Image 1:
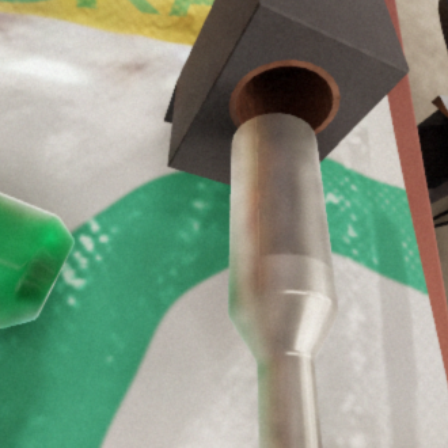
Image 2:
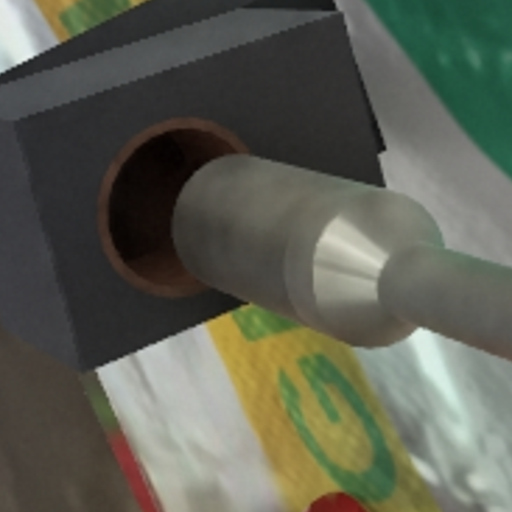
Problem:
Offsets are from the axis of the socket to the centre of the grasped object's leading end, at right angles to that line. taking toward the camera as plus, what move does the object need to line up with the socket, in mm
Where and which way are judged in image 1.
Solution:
+1 mm

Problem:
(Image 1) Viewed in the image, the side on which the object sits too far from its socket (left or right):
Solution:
Left
